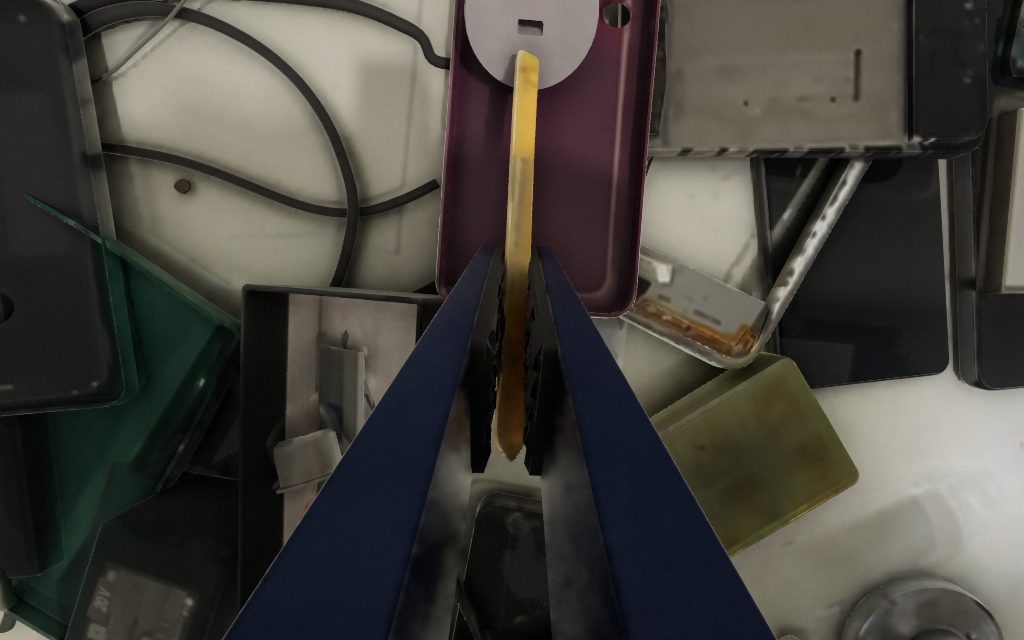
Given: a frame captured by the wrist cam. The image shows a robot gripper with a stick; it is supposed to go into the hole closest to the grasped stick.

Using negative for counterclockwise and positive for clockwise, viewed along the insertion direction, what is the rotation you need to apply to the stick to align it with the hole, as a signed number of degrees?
-18°
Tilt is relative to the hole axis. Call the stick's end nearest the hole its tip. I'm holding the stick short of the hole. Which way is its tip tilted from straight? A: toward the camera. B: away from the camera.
A
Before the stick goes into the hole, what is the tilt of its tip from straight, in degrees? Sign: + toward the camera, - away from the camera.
+2°
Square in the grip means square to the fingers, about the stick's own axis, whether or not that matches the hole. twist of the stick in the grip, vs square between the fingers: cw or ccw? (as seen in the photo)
cw
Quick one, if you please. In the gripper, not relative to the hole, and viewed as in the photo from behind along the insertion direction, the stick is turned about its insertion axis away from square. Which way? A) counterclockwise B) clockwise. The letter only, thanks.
B
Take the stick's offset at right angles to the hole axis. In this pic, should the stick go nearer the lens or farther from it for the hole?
Nearer
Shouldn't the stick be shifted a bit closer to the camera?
Yes
